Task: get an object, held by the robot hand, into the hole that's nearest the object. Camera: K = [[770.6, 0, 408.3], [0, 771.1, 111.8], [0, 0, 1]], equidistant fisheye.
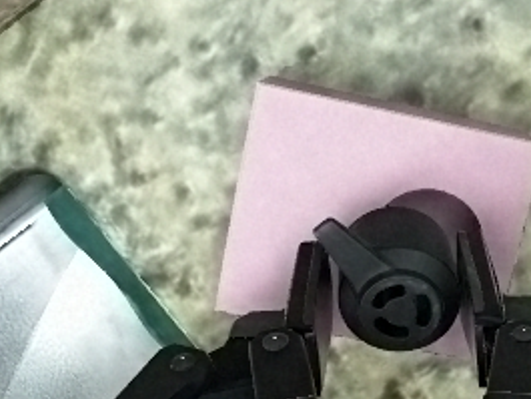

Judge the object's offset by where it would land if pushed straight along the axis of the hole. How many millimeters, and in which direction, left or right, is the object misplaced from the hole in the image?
10 mm, left
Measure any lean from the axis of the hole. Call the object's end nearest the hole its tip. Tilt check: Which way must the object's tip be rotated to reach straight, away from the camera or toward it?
The tip must be rotated 8° away from the camera.
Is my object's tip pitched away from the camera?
No.
